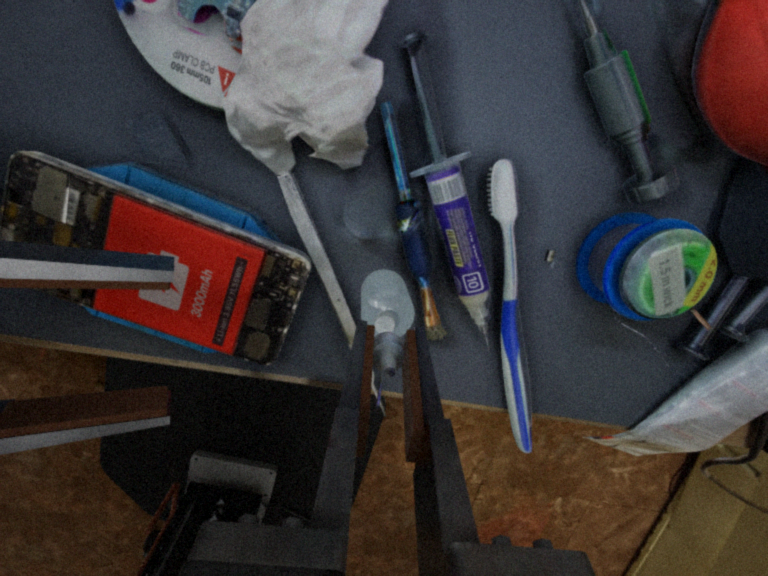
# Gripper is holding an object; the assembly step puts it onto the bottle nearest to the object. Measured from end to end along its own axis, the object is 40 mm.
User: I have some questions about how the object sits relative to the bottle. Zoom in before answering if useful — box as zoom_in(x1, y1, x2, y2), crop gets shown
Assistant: zoom_in(310, 270, 460, 420)
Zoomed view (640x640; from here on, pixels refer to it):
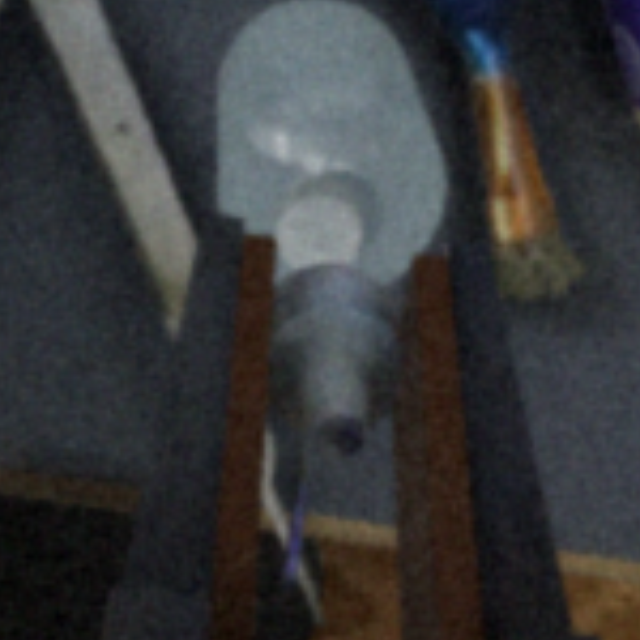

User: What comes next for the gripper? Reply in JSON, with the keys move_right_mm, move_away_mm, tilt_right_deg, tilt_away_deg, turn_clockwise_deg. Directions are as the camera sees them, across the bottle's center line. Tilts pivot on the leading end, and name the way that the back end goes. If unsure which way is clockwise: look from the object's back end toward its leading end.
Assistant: {"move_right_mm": 0.0, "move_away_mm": 3.3, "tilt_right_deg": 1, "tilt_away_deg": 1, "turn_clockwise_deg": 0}

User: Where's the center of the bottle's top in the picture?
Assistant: [318, 236]

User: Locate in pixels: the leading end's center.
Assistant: [328, 325]

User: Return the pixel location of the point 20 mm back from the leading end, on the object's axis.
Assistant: [338, 438]

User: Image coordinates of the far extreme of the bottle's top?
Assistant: [322, 275]

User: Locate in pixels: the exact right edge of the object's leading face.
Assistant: [397, 318]

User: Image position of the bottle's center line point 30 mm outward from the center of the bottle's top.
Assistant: [333, 370]

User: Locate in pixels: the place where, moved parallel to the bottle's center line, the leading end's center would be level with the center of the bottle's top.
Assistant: [315, 209]
